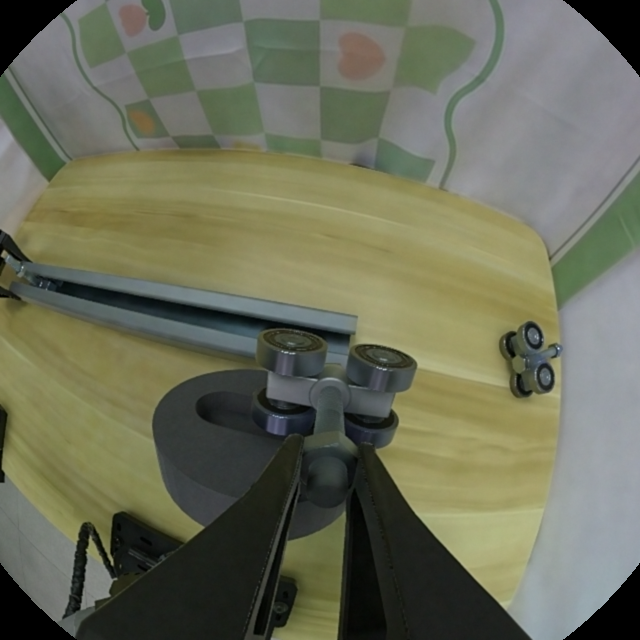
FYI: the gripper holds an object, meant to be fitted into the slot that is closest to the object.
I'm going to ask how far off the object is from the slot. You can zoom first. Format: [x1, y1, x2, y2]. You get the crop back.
[50, 270, 420, 640]
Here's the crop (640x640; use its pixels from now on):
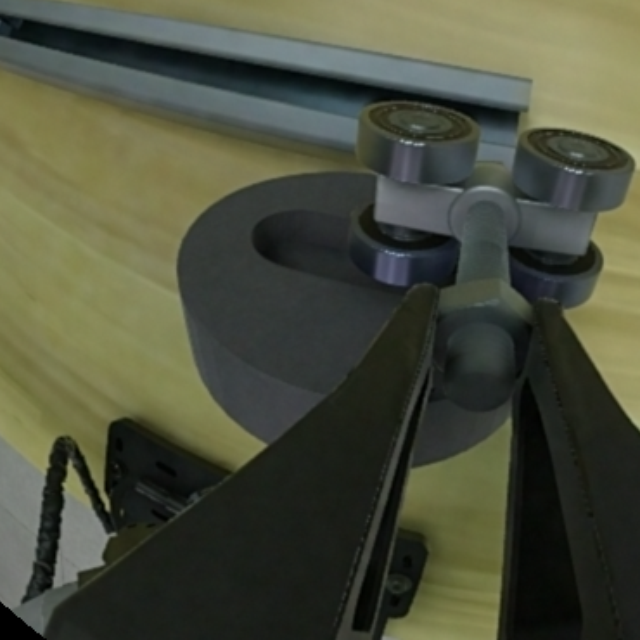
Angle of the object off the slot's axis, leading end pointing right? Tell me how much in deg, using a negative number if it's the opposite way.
0
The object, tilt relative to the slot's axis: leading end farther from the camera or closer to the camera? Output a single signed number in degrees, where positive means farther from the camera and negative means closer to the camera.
0
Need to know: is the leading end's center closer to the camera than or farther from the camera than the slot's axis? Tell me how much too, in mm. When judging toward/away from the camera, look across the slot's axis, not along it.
closer, 4.2 mm
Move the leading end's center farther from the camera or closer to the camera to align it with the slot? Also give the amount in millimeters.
farther, 4.2 mm
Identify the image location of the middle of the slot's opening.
(368, 252)
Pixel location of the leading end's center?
(472, 267)
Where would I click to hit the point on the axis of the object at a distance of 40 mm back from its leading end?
(496, 154)
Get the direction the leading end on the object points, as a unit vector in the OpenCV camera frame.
[-0.17, 0.96, 0.24]
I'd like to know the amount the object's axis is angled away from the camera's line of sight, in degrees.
55°
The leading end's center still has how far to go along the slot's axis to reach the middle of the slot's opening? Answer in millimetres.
3.8 mm
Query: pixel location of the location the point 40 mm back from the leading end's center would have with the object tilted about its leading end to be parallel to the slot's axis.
(496, 154)
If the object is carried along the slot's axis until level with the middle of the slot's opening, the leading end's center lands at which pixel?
(470, 276)
